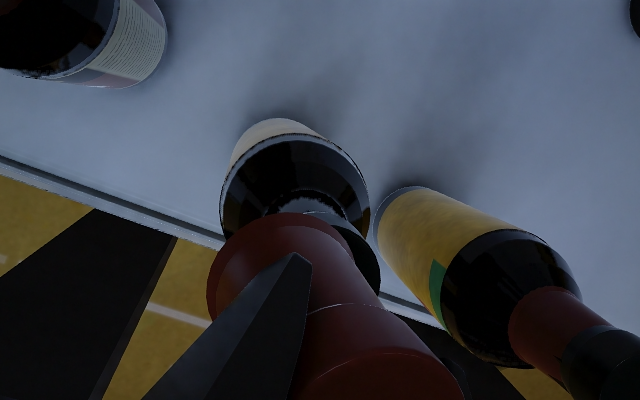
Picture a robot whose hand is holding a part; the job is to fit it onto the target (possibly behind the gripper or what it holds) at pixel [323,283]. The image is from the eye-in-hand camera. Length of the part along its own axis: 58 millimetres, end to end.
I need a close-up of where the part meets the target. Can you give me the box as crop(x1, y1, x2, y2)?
crop(90, 40, 450, 400)
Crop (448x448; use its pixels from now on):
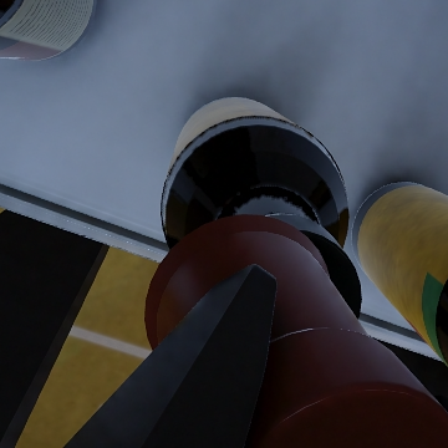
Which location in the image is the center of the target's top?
x=290, y=303
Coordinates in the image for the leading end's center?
x=242, y=308
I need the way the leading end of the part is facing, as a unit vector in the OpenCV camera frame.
[-0.30, -0.25, 0.92]
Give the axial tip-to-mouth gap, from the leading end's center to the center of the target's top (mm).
14.9
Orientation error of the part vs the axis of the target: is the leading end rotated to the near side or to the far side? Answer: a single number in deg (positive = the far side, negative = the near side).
-6
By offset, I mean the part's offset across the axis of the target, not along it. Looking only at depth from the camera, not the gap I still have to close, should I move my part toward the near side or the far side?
Toward the far side.
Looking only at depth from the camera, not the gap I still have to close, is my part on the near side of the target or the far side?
It's on the near side.
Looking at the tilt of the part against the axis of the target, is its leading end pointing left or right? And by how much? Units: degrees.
8 degrees left
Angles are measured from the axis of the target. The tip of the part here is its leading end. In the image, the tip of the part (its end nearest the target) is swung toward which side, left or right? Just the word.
left
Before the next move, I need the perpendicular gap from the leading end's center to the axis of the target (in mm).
13.0
